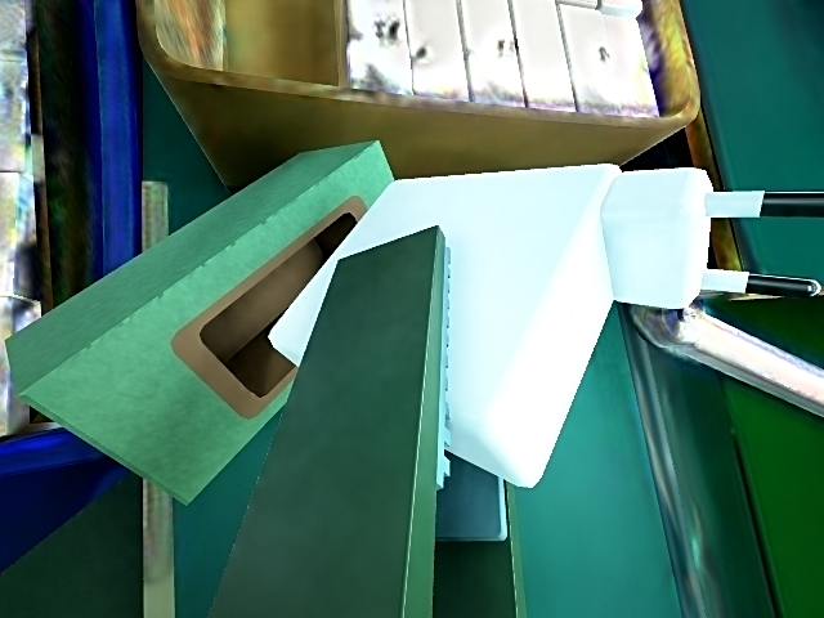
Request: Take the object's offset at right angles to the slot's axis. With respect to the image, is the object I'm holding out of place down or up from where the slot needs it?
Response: up
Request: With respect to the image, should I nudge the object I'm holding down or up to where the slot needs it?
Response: down
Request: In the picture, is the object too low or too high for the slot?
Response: It's too high in the picture.
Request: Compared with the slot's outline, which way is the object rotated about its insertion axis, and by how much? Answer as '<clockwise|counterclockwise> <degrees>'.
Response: counterclockwise 10
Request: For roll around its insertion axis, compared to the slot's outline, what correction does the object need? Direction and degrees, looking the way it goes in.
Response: Clockwise 10°
